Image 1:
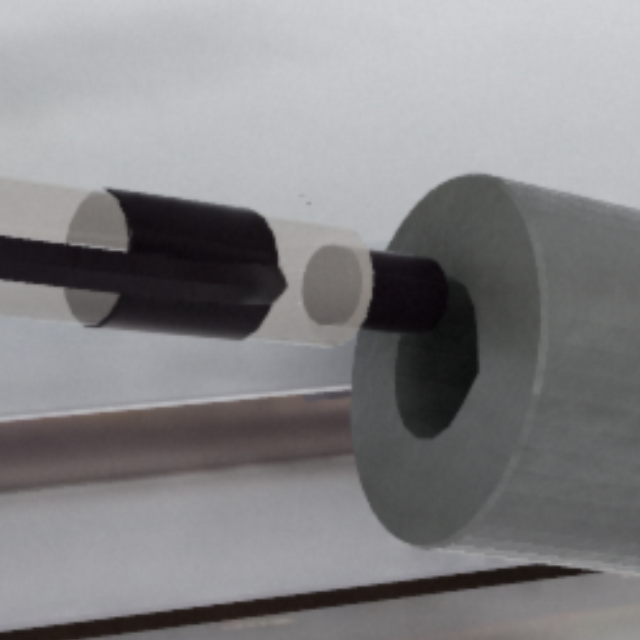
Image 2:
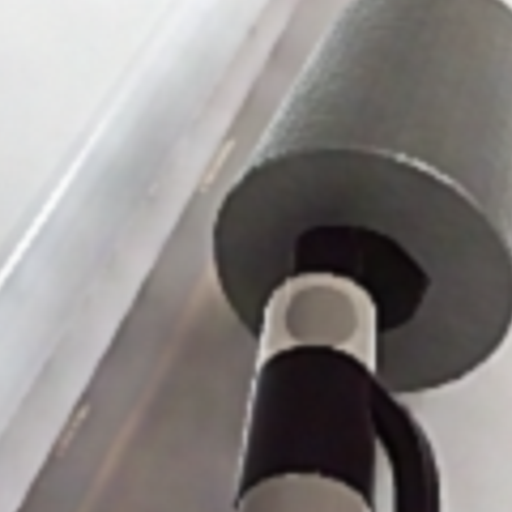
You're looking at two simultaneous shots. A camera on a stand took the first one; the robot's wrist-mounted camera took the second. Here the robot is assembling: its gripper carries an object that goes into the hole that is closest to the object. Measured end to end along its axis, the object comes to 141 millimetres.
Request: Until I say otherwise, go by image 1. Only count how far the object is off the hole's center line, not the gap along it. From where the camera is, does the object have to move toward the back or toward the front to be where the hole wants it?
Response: front
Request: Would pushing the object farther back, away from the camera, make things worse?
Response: Yes
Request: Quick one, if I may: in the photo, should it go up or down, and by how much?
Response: Down, 5.3 mm
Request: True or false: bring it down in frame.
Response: True
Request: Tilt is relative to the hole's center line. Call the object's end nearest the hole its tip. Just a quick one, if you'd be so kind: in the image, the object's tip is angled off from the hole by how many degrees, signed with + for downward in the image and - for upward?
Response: -3°
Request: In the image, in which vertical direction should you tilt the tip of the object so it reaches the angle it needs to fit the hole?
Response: Down
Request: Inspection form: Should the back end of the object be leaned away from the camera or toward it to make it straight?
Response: The back end should be leaned 11° away from the camera.
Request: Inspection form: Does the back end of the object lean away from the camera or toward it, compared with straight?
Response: The back end leans 11° toward the camera.
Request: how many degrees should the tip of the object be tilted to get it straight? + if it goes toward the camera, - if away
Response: +11°
